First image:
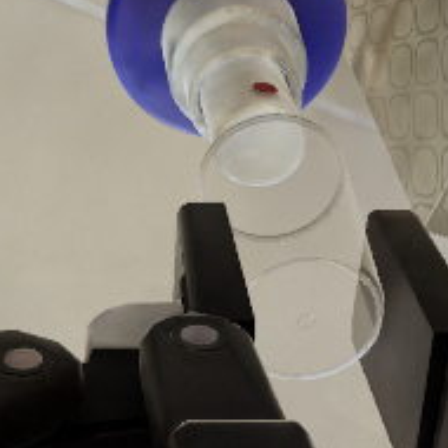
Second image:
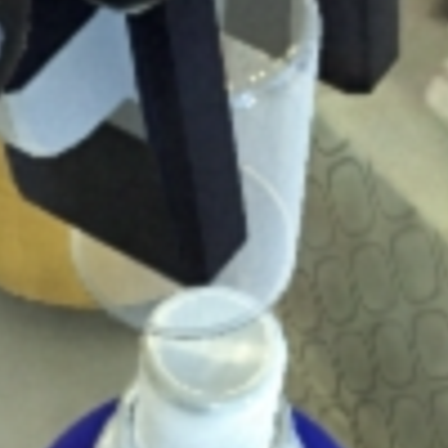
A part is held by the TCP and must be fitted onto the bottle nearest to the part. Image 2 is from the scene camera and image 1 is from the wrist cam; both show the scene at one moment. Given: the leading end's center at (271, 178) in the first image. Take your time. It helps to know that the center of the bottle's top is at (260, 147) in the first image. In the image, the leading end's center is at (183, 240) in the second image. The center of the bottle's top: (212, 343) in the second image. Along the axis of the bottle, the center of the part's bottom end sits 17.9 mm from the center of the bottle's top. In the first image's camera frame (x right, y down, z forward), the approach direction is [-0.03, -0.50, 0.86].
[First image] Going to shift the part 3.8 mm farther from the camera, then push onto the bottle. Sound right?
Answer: Yes. It's already straight, so go ahead.
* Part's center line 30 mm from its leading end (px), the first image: (298, 291)
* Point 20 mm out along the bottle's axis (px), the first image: (276, 205)
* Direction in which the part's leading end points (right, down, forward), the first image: [-0.02, -0.53, 0.85]
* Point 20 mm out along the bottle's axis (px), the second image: (218, 241)
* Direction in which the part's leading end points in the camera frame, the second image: [0.15, 0.50, 0.85]
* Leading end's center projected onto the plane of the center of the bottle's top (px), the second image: (180, 331)
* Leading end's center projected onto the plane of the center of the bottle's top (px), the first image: (257, 128)
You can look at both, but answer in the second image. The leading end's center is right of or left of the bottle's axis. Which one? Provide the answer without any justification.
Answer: Left
